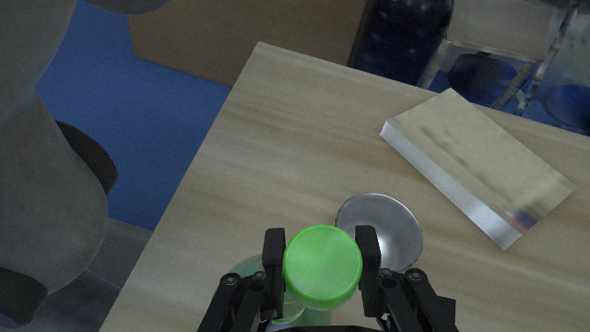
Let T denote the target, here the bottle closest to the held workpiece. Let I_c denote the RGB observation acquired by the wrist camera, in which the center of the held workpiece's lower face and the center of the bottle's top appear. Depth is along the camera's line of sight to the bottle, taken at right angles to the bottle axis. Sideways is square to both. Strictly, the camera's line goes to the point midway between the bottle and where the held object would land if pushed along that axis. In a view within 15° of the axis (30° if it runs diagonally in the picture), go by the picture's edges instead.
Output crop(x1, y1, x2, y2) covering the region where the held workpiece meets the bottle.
crop(200, 102, 430, 332)
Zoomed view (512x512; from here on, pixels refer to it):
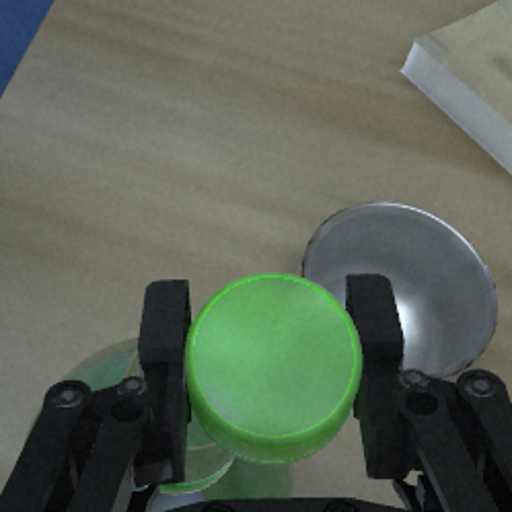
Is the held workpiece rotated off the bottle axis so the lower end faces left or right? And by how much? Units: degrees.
Right, 7 degrees
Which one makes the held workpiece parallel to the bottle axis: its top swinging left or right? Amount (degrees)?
Right, 7 degrees
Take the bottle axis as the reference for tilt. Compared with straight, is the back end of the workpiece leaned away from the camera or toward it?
Toward the camera
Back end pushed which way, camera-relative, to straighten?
Away from the camera.
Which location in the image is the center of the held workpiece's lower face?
(270, 378)
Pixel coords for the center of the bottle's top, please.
(190, 388)
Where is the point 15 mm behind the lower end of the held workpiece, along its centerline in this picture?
(270, 356)
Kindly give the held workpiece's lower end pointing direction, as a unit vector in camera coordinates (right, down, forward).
[0.06, 0.47, 0.88]
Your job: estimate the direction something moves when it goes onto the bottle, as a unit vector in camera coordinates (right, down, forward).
[-0.14, 0.59, 0.80]
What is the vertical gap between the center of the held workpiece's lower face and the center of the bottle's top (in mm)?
7 mm
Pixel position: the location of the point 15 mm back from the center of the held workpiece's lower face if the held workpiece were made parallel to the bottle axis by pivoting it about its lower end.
(287, 343)
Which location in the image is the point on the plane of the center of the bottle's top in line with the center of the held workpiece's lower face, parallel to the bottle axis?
(264, 392)
